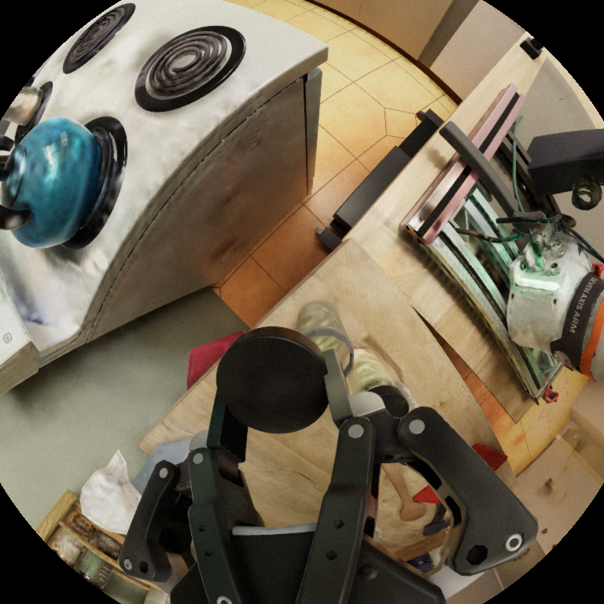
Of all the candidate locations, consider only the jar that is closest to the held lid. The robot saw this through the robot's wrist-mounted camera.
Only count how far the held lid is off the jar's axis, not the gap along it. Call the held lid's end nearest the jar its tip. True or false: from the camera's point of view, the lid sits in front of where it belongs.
True

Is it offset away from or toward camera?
Toward

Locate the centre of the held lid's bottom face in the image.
[275, 377]

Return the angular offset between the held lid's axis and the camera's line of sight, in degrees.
30.3°

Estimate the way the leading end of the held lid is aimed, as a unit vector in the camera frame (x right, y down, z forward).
[0.04, -0.20, 0.98]

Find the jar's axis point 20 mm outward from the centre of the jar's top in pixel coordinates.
[325, 376]

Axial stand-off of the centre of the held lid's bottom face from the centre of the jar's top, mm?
57 mm

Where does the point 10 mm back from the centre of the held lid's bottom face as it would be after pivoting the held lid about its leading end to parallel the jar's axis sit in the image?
[272, 388]

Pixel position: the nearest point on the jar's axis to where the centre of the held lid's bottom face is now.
[329, 411]

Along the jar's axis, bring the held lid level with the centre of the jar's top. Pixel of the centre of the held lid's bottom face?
[286, 335]
